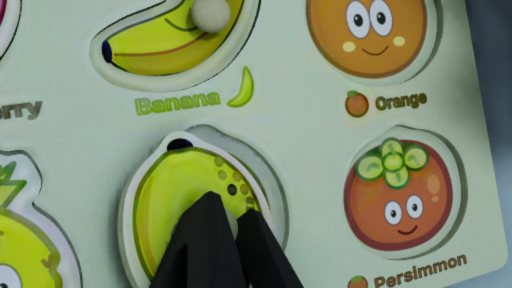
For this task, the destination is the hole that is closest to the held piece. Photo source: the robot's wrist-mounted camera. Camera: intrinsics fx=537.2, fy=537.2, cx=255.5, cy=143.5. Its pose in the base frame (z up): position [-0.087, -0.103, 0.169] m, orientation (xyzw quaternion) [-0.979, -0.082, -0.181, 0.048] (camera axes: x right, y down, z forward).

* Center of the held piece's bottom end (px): (198, 232)
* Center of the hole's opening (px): (215, 218)
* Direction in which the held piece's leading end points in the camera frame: [-0.58, 0.28, 0.77]
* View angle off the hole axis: 17 deg
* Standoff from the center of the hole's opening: 10.8 mm
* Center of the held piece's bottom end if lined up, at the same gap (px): (226, 221)
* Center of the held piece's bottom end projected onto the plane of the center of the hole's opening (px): (189, 229)

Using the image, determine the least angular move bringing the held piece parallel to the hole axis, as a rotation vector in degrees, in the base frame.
[15, -13, 0]

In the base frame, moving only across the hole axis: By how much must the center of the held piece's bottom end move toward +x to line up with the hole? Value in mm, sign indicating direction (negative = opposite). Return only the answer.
7.9

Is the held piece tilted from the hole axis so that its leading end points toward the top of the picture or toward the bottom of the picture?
Down

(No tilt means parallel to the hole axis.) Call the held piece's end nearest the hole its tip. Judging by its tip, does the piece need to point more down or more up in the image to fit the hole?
up

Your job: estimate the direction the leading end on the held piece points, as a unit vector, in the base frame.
[-0.22, -0.26, -0.94]

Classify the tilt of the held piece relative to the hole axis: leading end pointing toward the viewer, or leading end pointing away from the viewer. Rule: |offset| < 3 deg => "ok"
Toward

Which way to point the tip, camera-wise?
Away from the camera.

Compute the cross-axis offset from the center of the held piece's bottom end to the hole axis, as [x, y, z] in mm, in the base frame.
[7.9, 4.2, 0.0]

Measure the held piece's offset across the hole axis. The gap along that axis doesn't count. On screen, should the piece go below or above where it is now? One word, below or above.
above

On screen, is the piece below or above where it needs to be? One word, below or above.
below

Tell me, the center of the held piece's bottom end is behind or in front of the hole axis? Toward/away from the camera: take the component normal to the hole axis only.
In front

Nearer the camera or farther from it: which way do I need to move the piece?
Farther from it.
